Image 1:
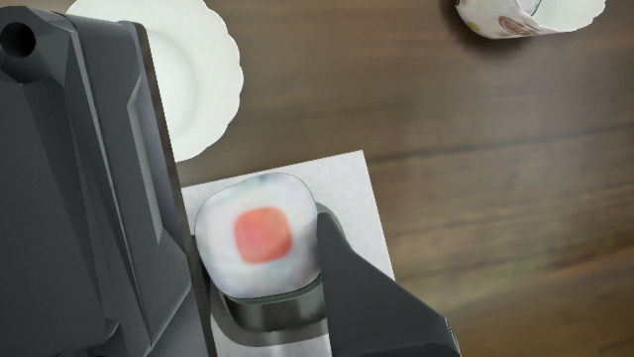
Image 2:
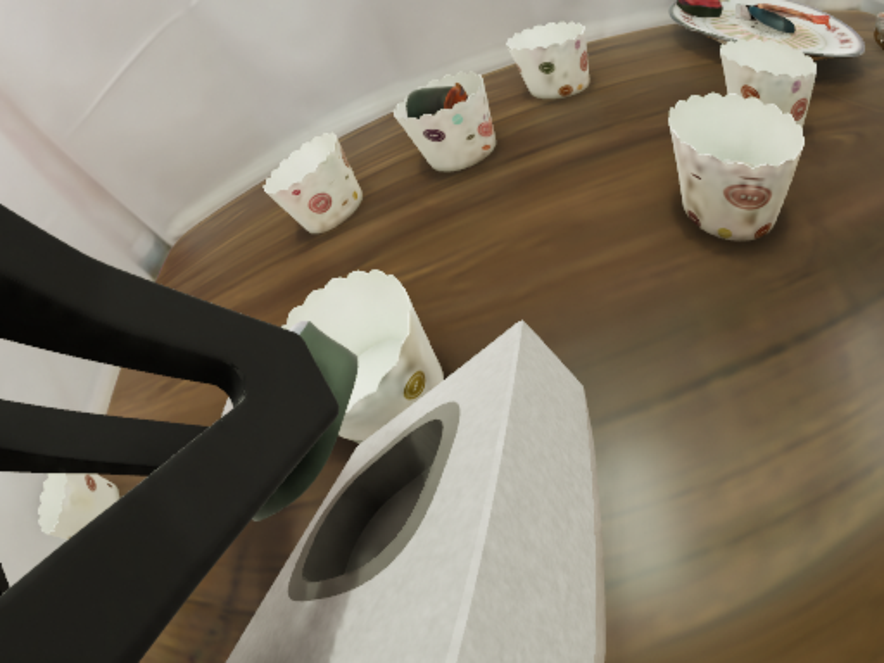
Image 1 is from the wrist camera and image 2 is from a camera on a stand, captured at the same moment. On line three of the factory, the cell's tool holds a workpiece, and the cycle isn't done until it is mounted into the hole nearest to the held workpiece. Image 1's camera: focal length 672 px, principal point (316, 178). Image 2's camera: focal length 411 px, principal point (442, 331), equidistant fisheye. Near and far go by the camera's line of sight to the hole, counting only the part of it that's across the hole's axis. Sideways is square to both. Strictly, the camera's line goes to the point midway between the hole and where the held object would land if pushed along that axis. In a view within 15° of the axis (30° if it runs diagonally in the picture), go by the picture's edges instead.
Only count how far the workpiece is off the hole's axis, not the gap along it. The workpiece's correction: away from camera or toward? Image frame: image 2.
Toward the camera.
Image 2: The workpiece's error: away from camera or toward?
Away from the camera.
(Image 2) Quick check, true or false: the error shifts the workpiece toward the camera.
False
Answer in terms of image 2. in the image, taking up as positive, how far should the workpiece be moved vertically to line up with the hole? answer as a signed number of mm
-0.7 mm
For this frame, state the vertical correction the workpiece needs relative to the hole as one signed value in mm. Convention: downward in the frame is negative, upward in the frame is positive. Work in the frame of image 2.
-0.7 mm
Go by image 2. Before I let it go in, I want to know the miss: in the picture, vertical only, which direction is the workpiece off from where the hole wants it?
Up
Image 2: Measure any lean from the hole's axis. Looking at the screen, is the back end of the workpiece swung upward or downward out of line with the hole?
downward
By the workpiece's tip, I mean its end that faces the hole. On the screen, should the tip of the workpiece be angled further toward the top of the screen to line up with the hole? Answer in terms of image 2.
No
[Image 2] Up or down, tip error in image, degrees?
Up 10°
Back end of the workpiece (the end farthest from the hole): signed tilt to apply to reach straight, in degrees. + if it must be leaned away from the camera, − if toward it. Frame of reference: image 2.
10°
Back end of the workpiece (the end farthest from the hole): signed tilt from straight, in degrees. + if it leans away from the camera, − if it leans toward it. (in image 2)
-10°
